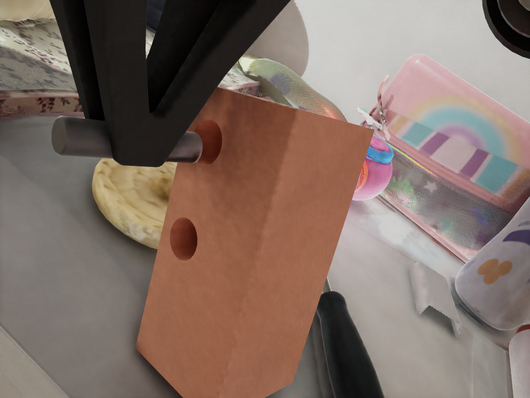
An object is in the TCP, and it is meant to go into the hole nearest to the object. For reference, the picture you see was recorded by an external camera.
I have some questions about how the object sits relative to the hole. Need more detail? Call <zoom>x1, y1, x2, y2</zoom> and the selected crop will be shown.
<zoom>140, 90, 250, 200</zoom>
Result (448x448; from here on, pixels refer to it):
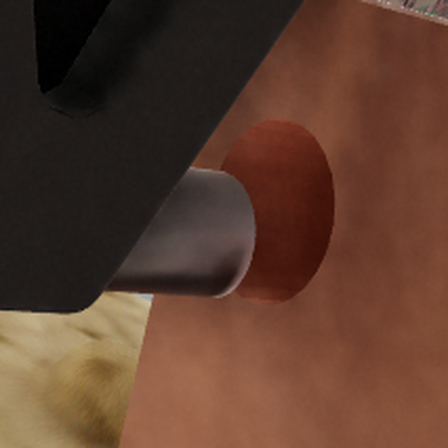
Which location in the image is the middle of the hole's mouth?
(270, 212)
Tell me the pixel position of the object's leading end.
(229, 236)
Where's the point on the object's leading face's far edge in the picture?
(191, 230)
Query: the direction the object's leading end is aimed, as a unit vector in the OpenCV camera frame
[0.67, -0.02, 0.74]
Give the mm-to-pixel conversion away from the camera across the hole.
8.1
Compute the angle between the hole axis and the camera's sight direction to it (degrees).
49 degrees
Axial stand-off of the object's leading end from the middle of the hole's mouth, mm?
4 mm
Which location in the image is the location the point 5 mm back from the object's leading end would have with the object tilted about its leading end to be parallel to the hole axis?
(181, 230)
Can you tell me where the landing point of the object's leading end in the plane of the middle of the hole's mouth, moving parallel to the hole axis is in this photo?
(262, 240)
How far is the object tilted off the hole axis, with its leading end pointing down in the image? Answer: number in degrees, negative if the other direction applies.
-1
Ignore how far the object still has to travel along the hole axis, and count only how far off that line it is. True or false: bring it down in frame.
False
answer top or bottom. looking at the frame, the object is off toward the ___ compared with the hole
bottom
